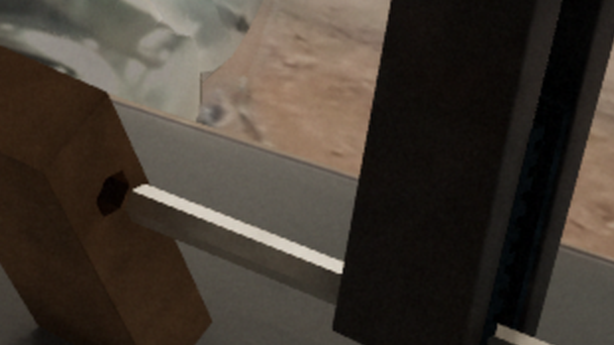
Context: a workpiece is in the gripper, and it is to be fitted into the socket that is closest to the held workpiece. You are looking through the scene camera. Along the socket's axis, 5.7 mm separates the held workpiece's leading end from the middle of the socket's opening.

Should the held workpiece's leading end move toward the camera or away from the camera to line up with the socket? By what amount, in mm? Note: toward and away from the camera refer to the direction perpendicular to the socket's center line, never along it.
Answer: 0 mm

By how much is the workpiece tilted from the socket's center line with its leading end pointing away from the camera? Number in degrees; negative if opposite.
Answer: +5

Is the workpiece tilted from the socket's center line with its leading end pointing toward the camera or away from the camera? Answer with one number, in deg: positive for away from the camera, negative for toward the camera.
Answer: +5

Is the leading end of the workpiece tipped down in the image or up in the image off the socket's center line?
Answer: Down

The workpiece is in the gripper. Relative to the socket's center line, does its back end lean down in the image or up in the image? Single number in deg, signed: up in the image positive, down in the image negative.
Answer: +2
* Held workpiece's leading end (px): x=138, y=202
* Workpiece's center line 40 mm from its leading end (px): x=312, y=274
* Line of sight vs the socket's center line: 56°
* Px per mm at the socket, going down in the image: 5.5
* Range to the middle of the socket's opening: 31.3 cm
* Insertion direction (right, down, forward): [-0.78, -0.37, 0.50]
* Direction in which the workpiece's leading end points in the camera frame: [-0.76, -0.32, 0.57]
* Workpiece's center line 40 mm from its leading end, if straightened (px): x=317, y=287
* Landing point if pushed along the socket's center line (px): x=114, y=191
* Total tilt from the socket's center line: 5°
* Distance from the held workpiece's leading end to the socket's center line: 1 mm
